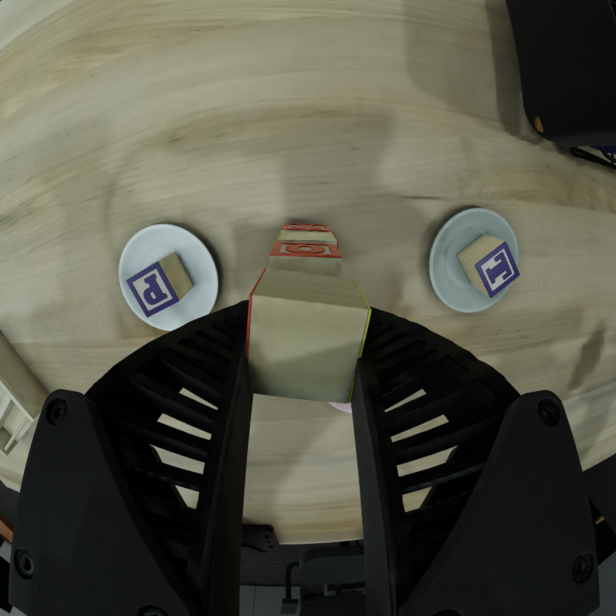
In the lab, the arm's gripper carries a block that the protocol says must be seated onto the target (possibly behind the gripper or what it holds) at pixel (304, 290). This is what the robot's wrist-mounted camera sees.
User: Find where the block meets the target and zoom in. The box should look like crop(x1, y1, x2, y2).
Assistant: crop(210, 230, 390, 410)
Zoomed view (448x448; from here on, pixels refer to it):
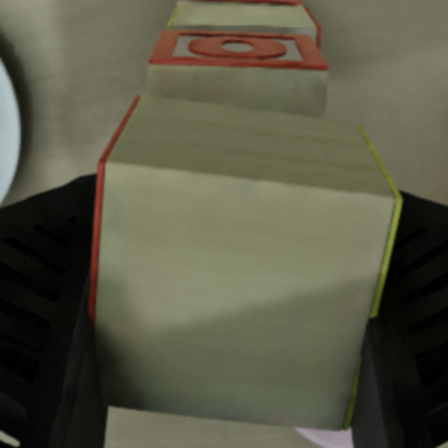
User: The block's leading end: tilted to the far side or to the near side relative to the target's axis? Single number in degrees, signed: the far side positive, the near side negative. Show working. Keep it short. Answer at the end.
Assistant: If it were straight, the block would be seen about 23° from end-on
It's seen about 21° from end-on
Its back end leans 23 - 21 = 2° to the near side, so its leading end points to the far side
Final answer: 2
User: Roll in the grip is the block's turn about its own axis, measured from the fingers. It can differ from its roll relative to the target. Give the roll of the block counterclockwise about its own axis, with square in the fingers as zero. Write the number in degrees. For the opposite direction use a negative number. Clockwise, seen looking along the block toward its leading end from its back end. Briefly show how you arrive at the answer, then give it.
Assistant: Across its leading end, its midline runs from [127, 195] to [342, 222]
Square in the fingers, that would run from [126, 208] to [344, 209]
So it's rolled about 7° clockwise
Final answer: -7
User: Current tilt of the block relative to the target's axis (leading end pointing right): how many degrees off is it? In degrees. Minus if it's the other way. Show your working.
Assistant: Leading end at [235, 209]
20 mm back along its center line: [234, 273]
If it were straight, that would be at [237, 277]
The difference has a component of 2.9 px left
At about 8.79 px/mm, that's 2.9 / 8.79 = 0.3 mm
Its back end leans asin(0.3 / 20) = 1° that way, so its leading end points right
Final answer: 1
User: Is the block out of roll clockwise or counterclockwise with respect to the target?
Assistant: clockwise
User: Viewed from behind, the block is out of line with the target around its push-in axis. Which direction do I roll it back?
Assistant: Counterclockwise
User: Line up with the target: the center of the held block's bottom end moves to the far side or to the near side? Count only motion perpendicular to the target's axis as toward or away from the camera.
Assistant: near side
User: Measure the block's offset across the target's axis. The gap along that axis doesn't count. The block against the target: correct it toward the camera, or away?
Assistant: toward the camera
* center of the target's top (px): [234, 151]
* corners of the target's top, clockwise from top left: [146, 58], [329, 65], [315, 237], [146, 232]
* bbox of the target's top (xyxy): [146, 58, 329, 237]
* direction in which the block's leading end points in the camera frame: [0.00, -0.35, 0.94]
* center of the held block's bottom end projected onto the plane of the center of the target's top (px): [234, 155]
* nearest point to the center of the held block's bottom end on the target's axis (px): [236, 205]
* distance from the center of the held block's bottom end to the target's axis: 0.6 mm
